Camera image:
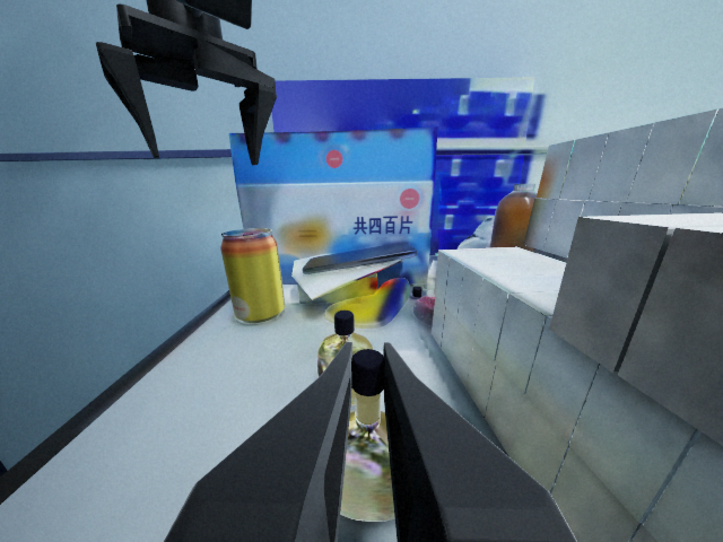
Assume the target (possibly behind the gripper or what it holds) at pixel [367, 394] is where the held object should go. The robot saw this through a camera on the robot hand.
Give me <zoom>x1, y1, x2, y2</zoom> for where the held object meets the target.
<zoom>290, 320, 410, 440</zoom>
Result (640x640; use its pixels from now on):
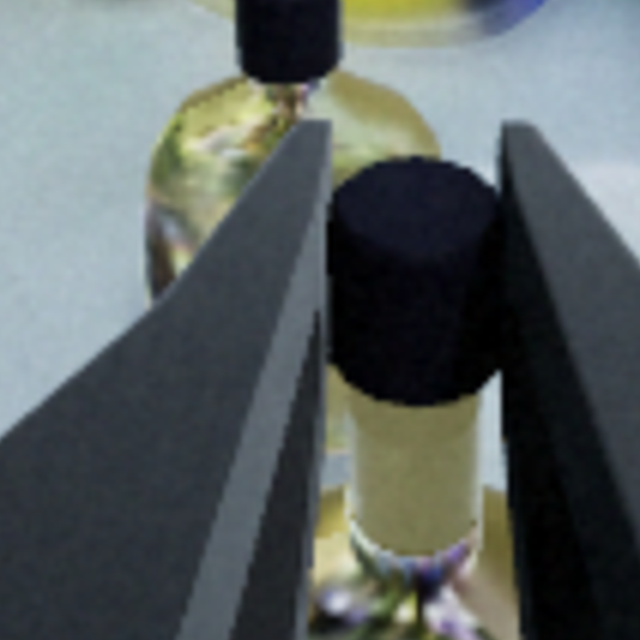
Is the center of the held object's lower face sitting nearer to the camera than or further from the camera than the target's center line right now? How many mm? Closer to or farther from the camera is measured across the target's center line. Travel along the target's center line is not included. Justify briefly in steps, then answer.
Lower end at [416, 346], target at [414, 394]
Gap along the axis ≈ 5.8 mm
Pushed straight on, it lands at [417, 400]
Its miss has a component of 5.2 px nearer to the camera
Scale that way ≈ 9.29 px/mm
Offset = 5.2 / 9.29 = 0.6 mm
=> 0.6 mm nearer
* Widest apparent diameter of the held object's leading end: 181 px
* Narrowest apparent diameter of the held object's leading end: 125 px
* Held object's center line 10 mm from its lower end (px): [417, 242]
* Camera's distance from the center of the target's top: 12.5 cm
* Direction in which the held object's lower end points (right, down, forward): [0.00, 0.97, 0.24]
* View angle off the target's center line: 45°
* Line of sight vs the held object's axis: 51°
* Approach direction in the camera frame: [0.02, 0.95, 0.32]
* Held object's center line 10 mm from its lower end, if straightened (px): [415, 249]
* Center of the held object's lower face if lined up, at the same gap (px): [413, 341]
